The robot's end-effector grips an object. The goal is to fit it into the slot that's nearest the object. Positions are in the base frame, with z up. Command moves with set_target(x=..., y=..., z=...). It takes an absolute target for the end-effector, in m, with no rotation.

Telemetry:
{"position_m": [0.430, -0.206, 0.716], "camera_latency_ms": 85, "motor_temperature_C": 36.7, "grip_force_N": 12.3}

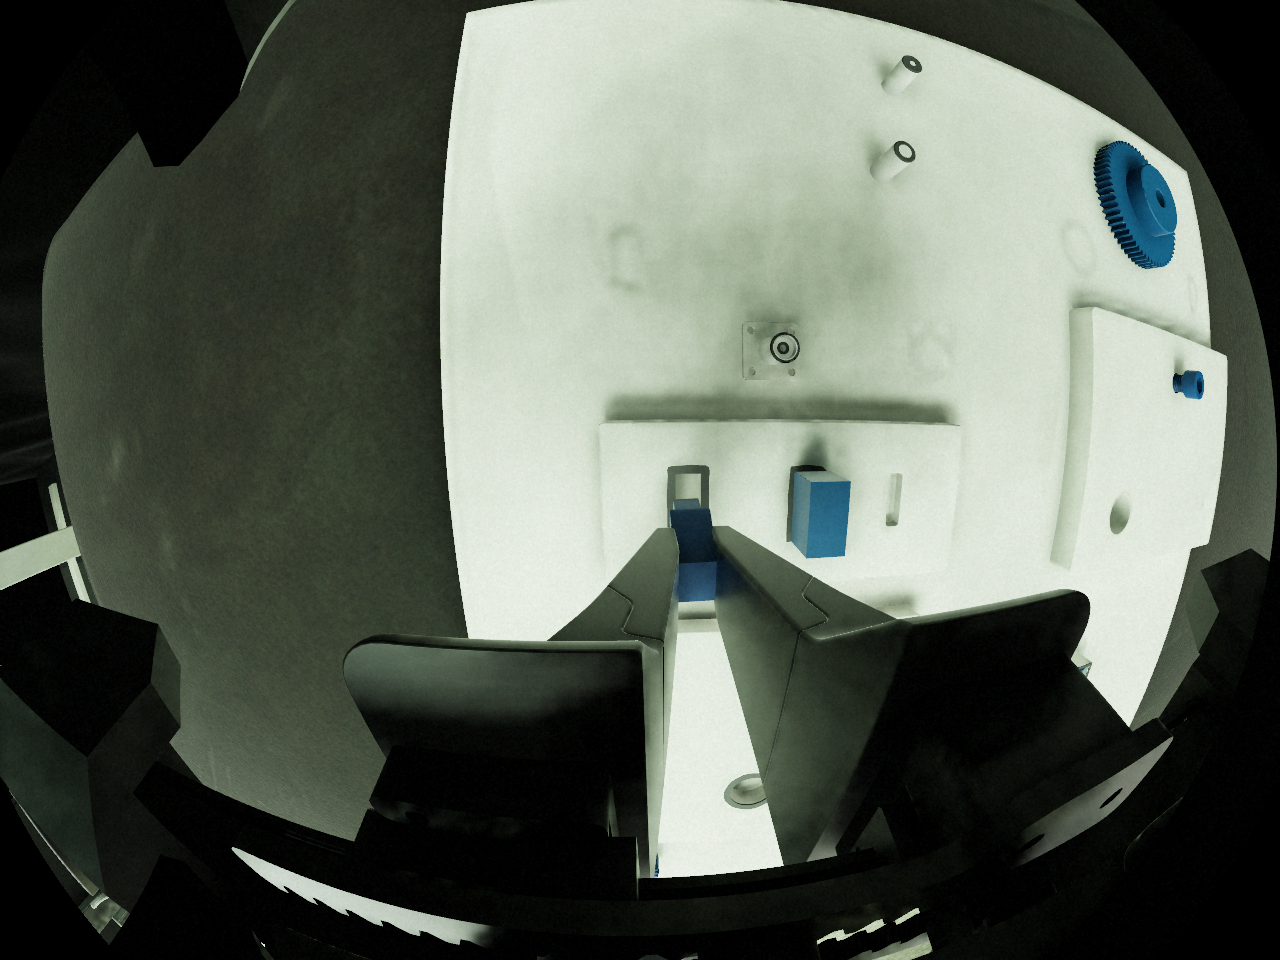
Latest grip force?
12.3 N
